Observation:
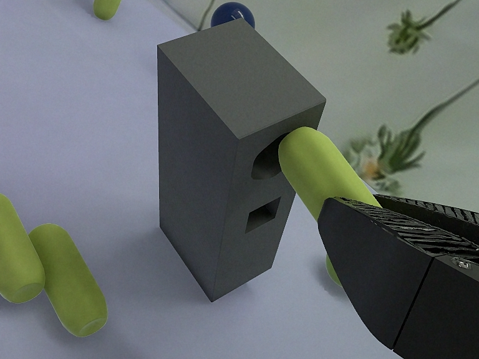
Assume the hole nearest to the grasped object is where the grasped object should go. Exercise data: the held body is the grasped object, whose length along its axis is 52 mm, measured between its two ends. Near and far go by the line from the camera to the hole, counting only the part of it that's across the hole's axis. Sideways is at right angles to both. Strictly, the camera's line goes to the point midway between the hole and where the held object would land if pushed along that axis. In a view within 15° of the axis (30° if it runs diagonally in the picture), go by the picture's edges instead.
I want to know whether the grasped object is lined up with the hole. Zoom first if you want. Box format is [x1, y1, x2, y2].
[230, 40, 410, 220]
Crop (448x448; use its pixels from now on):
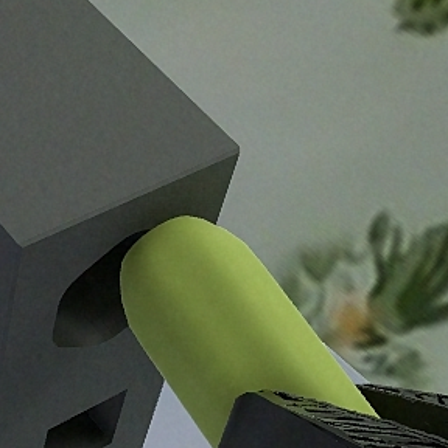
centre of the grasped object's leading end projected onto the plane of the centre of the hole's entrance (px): [154, 240]
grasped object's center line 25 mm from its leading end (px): [253, 377]
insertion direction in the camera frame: [-0.56, -0.69, 0.46]
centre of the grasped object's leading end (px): [158, 244]

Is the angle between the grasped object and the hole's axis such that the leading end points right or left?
right

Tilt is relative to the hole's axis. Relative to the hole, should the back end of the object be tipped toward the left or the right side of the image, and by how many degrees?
Toward the right side, 6.6 degrees
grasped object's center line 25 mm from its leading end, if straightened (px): [268, 361]

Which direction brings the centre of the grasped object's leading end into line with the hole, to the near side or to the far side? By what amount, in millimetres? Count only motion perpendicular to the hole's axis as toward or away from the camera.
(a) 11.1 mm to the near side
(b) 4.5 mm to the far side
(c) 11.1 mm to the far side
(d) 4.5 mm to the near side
b

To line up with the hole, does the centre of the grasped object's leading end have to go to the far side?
yes

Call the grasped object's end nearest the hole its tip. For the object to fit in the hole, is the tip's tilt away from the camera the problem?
No

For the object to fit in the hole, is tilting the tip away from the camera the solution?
Yes
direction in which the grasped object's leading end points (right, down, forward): [-0.50, -0.77, 0.39]
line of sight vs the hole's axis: 63.7°
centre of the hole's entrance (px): [119, 290]
